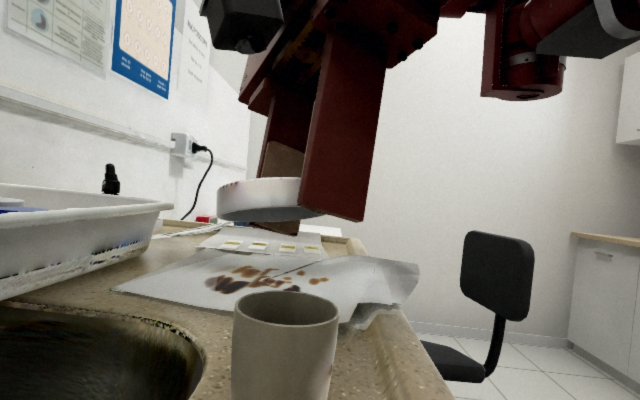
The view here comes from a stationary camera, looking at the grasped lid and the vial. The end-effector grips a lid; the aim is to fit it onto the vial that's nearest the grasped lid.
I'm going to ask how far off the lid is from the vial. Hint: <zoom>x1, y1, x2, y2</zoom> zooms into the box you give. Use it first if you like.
<zoom>110, 140, 360, 390</zoom>
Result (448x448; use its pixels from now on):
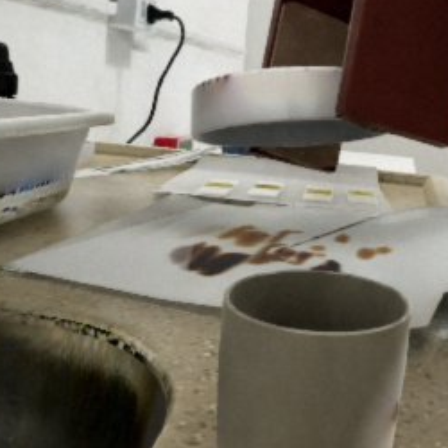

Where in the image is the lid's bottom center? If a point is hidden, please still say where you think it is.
(296, 135)

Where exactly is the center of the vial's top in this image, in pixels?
(319, 296)

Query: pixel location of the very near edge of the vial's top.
(318, 333)

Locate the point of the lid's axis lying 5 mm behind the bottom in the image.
(295, 111)

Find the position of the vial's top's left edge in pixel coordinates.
(223, 290)

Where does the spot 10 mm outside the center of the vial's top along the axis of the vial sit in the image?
(323, 249)

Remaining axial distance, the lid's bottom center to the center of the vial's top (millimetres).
33.0 mm

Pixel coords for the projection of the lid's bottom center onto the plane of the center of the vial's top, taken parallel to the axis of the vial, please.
(281, 290)

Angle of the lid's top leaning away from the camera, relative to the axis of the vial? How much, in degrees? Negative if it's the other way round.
12

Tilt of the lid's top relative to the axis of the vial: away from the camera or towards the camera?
away

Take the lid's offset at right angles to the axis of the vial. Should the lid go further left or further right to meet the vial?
right

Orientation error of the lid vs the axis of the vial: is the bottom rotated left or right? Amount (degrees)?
right, 8°

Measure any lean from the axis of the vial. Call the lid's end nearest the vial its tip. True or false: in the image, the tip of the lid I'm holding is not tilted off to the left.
True

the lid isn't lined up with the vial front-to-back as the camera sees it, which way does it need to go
forward, toward the camera

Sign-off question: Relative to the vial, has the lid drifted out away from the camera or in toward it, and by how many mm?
Out away from the camera, 2.5 mm
